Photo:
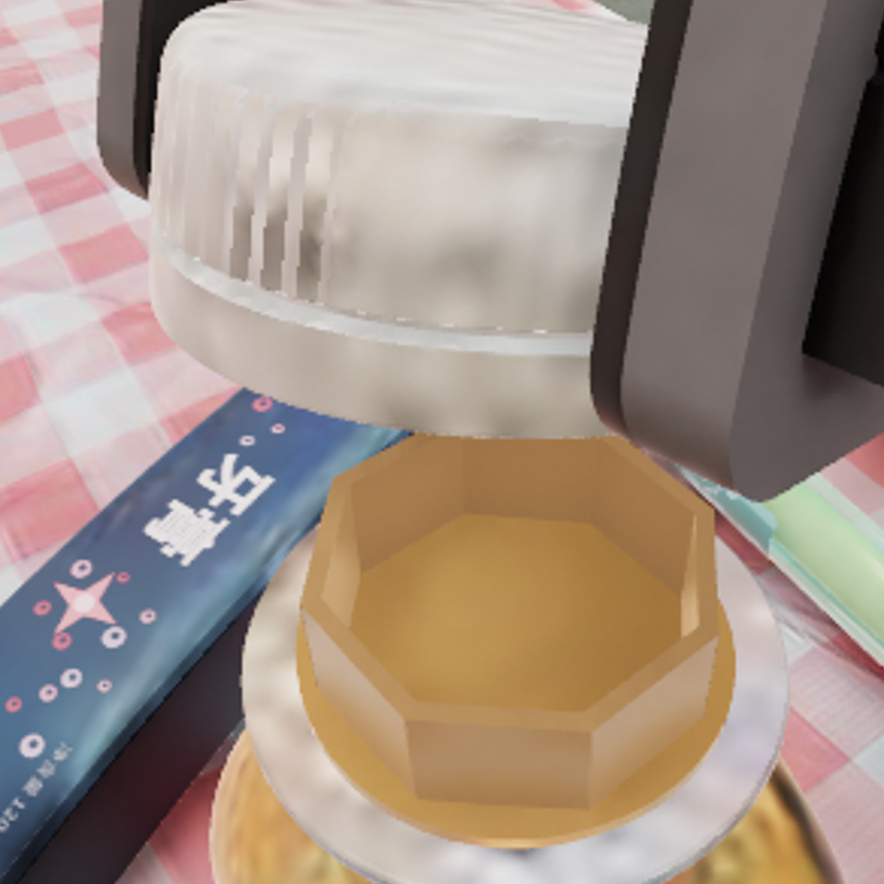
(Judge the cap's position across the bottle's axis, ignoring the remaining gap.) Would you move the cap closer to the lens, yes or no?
No
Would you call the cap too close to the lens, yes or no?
Yes
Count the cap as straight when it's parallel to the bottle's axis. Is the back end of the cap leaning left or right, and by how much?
Right, 4°
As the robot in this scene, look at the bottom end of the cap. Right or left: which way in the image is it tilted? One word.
left
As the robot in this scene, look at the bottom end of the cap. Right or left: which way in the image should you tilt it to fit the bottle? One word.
right
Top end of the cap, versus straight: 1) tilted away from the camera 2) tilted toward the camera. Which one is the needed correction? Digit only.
2
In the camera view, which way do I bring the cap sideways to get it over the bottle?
To the right
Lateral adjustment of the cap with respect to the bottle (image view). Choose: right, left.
Right
